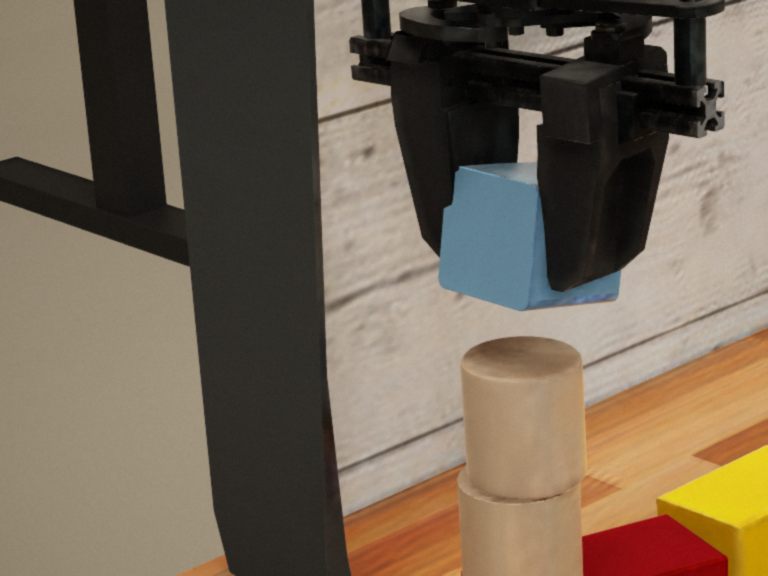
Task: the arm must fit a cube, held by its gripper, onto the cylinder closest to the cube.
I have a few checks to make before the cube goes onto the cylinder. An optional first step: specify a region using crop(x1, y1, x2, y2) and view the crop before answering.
crop(390, 90, 730, 430)
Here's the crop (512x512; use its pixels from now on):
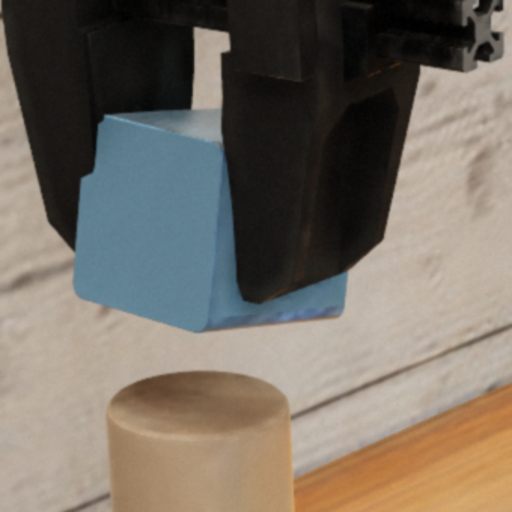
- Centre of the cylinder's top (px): [197, 400]
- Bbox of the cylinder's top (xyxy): [106, 367, 288, 435]
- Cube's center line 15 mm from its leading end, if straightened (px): [203, 216]
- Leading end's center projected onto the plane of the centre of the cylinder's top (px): [210, 404]
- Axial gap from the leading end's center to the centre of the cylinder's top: 15.8 mm
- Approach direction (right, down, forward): [0.06, 0.94, 0.34]
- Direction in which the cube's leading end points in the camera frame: [-0.07, 0.98, 0.20]
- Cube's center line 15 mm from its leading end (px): [215, 212]

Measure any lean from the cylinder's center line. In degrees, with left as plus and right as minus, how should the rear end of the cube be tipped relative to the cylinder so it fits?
+7°

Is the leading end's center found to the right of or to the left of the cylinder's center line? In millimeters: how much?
2.0 mm right

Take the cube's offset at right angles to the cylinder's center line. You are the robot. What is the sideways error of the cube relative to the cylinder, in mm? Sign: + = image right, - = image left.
+2.0 mm
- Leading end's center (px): [206, 309]

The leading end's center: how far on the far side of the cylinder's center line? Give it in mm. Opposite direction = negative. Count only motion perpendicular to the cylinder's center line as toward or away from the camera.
-1.9

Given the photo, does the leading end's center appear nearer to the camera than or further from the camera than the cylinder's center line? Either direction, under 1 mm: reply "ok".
Nearer

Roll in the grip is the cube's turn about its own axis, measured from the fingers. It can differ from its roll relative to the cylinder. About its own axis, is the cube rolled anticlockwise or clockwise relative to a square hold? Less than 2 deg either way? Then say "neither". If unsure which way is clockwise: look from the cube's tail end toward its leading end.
Clockwise

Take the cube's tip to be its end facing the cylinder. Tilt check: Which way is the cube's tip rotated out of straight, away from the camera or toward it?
The tip is rotated 9° toward the camera.
